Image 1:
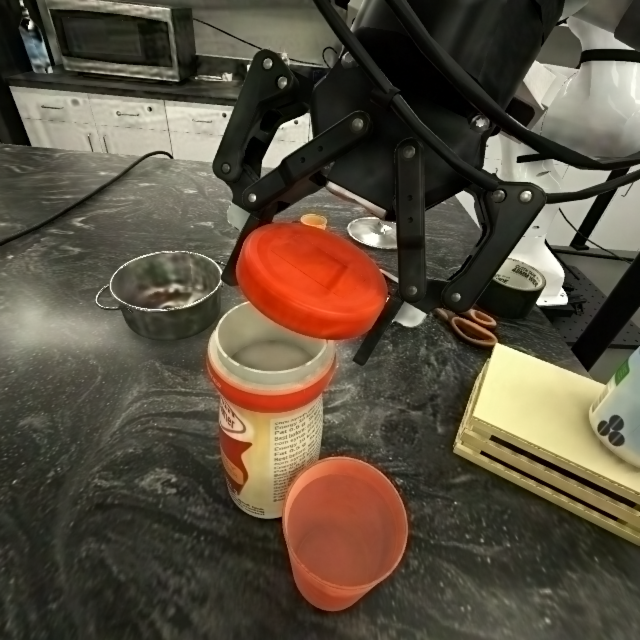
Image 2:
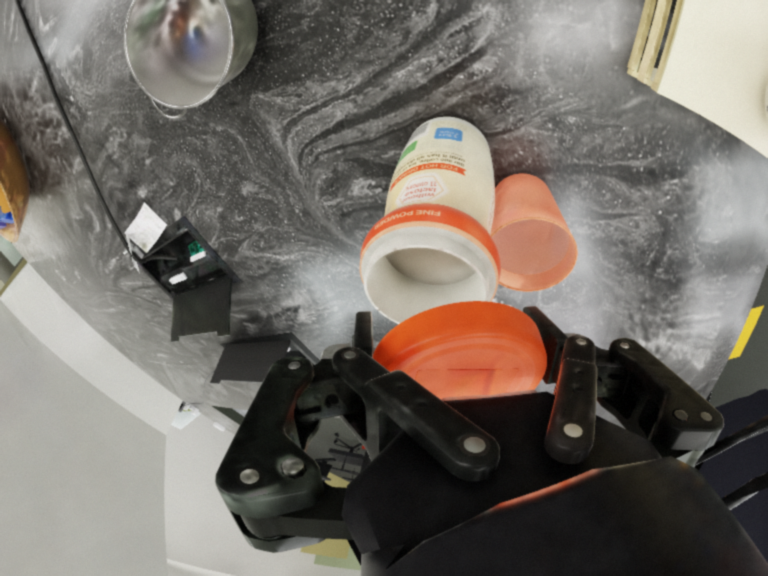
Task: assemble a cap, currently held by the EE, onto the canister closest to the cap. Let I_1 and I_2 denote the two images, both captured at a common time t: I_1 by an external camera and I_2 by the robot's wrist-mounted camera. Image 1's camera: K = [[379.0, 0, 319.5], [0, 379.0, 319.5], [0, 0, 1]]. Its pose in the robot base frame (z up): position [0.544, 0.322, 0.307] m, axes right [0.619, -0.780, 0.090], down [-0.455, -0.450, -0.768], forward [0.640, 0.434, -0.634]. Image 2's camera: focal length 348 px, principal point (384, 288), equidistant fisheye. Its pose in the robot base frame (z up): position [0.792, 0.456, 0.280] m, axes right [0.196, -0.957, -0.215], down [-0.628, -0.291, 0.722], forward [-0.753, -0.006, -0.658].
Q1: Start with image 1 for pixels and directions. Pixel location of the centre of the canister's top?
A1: (273, 331)
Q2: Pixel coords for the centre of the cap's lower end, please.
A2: (310, 285)
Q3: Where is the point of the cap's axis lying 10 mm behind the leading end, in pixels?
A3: (317, 269)
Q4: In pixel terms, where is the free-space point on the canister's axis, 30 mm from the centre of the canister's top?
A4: (273, 288)
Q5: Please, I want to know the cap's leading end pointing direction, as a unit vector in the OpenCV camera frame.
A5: [-0.34, 0.71, 0.62]
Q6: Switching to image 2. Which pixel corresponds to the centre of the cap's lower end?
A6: (457, 362)
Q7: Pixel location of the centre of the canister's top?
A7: (425, 294)
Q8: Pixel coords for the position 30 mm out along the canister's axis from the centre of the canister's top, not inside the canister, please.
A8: (415, 342)
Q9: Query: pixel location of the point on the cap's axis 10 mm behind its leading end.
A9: (461, 381)
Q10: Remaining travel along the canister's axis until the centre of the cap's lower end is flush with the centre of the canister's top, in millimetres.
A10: 38 mm
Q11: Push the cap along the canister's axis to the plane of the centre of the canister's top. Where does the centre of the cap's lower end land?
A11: (464, 296)
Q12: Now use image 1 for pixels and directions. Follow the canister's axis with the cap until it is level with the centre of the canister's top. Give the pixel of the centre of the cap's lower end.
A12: (305, 341)
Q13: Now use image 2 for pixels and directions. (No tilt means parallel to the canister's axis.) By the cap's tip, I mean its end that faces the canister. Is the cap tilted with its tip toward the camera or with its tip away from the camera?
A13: It's tilted 5° with its tip away from the camera.
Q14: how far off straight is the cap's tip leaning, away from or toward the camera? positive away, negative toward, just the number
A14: +5°
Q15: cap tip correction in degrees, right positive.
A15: 14
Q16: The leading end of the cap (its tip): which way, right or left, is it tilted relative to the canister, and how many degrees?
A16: Left, 14°
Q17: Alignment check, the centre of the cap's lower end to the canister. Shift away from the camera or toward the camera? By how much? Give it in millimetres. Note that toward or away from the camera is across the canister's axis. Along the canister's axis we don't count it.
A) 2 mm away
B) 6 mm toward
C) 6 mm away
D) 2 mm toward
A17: A
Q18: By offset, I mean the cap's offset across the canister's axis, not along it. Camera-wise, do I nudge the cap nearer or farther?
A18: farther
